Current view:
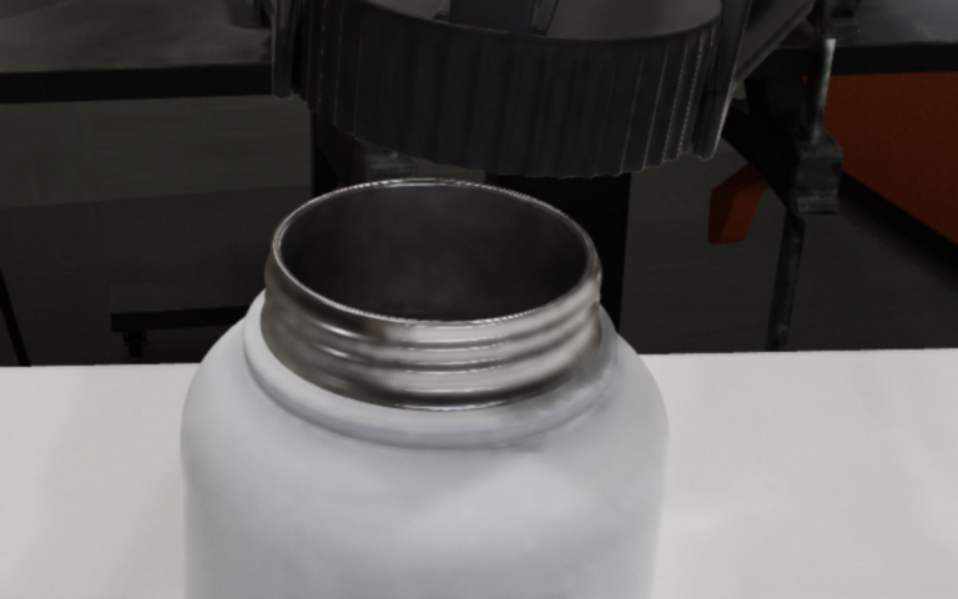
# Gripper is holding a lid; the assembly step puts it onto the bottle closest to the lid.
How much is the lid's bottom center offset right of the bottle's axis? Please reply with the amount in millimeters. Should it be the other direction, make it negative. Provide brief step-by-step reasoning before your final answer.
Bottom at [498, 103], bottle at [434, 244]
Gap along the axis ≈ 26.7 mm
Pushed straight on, it lands at [490, 245]
Its miss has a component of 55.3 px right
Scale that way ≈ 5.7 px/mm
Offset = 55.3 / 5.7 = 9.7 mm
Answer: 9.7
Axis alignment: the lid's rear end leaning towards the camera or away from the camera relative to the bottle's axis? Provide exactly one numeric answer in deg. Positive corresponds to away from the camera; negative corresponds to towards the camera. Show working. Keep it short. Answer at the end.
If it were straight, the lid would be seen about 68° from end-on
It's seen about 72° from end-on
Its rear end leans 72 - 68 = 4° away from the camera, so its bottom points towards the camera
Answer: 4
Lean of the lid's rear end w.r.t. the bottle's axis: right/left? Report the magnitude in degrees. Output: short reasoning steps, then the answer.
Bottom at [498, 103]
10 mm back along its center line: [505, 46]
If it were straight, that would be at [501, 46]
The difference has a component of 4.2 px right
At about 6.03 px/mm, that's 4.2 / 6.03 = 0.7 mm
Its rear end leans asin(0.7 / 10) = 4° that way, so its bottom points left
Answer: Right, 4°
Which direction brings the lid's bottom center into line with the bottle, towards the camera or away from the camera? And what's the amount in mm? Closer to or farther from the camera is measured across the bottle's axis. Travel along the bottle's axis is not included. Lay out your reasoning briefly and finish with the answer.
Bottom at [498, 103], bottle at [434, 244]
Gap along the axis ≈ 26.7 mm
Pushed straight on, it lands at [490, 245]
Its miss has a component of 2.0 px away from the camera
Scale that way ≈ 2.55 px/mm
Offset = 2.0 / 2.55 = 0.8 mm
Answer: Towards, 0.8 mm
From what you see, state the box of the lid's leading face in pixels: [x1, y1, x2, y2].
[295, 40, 698, 178]
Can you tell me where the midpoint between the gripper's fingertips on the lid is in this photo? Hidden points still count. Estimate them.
[503, 98]
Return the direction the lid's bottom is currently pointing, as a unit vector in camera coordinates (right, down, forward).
[-0.12, 0.90, 0.42]
